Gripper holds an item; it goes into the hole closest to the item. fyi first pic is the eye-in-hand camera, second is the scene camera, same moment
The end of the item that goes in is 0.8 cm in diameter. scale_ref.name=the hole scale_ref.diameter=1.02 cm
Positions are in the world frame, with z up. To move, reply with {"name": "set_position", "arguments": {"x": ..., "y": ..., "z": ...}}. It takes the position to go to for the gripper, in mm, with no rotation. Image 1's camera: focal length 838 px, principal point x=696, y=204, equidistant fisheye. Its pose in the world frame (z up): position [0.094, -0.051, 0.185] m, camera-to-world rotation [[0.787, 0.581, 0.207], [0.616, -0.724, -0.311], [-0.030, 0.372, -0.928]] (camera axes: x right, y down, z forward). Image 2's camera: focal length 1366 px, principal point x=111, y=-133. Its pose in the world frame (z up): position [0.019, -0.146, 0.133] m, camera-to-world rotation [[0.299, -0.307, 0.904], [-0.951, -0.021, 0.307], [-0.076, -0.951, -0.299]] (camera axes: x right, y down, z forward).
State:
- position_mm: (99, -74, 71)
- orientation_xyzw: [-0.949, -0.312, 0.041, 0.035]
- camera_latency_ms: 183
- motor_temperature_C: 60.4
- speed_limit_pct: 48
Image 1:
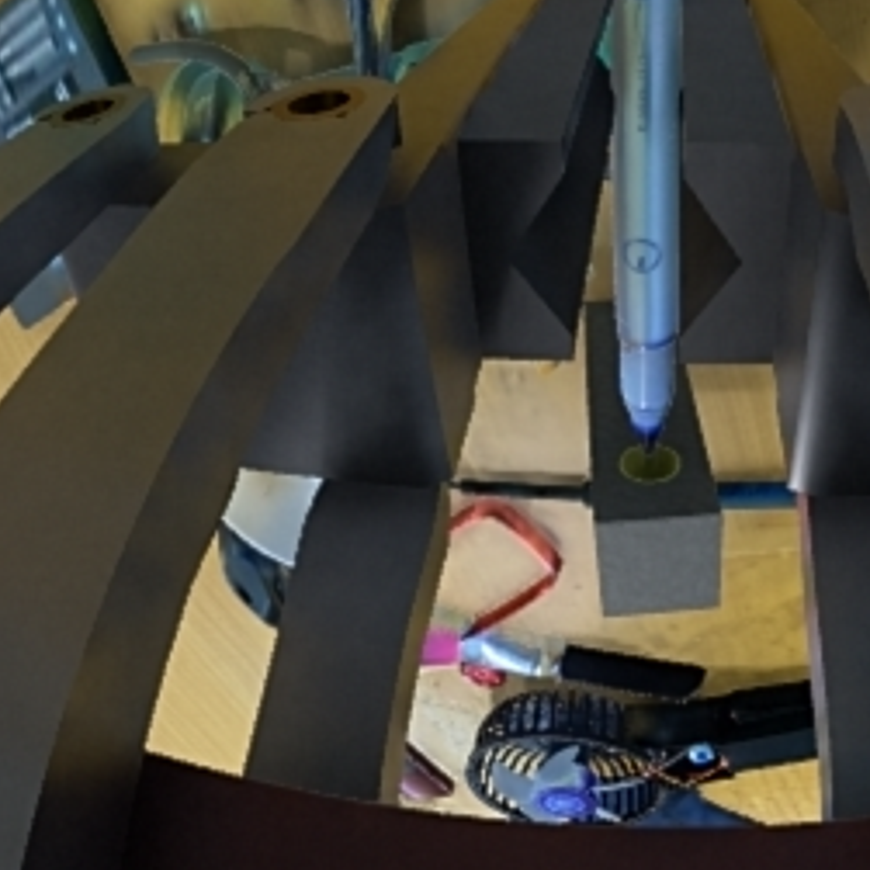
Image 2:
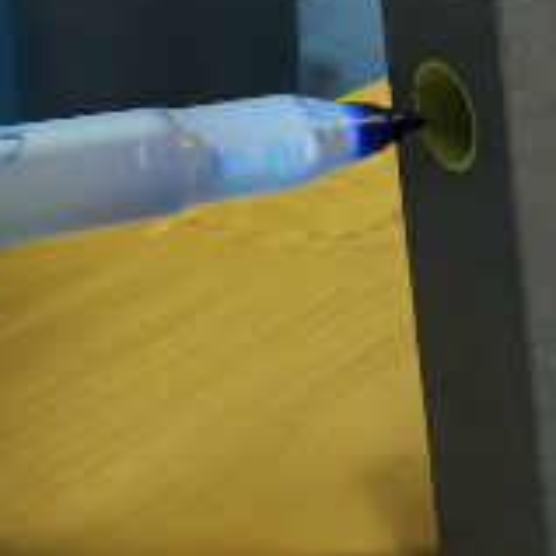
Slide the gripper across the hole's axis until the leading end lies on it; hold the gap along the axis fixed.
{"name": "set_position", "arguments": {"x": 99, "y": -74, "z": 71}}
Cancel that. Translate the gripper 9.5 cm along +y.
{"name": "set_position", "arguments": {"x": 99, "y": 21, "z": 71}}
